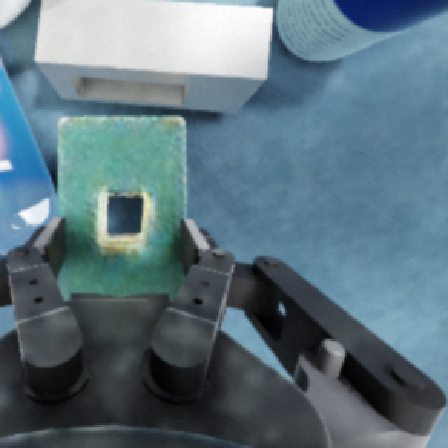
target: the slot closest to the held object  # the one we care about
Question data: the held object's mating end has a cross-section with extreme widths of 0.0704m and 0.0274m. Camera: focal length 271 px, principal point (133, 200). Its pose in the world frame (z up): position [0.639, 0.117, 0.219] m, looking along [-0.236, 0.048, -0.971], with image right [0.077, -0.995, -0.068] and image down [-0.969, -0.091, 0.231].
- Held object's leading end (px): (123, 121)
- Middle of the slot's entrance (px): (129, 91)
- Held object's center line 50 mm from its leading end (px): (123, 206)
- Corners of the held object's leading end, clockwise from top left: (60, 114), (184, 114), (175, 126), (71, 126)
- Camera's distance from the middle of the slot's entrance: 18.3 cm
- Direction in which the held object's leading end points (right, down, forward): [0.00, -1.00, -0.04]
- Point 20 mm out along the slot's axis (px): (126, 122)
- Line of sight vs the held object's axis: 76 degrees
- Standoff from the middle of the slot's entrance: 22.5 mm
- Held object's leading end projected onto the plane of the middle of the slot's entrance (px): (127, 83)
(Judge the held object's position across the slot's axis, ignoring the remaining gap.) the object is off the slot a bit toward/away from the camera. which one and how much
toward, 10.2 mm
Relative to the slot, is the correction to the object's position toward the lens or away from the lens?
Away from the lens
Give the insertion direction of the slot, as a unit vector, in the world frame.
[0.96, -0.01, -0.28]
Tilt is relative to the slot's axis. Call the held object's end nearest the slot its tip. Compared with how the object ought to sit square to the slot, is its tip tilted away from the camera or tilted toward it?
Toward it
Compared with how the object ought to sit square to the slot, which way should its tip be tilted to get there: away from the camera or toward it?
Away from the camera
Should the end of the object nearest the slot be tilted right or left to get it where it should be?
right
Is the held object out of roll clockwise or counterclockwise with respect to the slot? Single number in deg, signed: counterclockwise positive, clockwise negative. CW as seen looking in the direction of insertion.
-3
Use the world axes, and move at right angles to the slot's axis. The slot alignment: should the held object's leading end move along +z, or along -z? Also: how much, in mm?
-z, 10.0 mm
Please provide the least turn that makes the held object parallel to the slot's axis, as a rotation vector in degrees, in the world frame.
[-2, 5, -6]
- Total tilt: 8 degrees
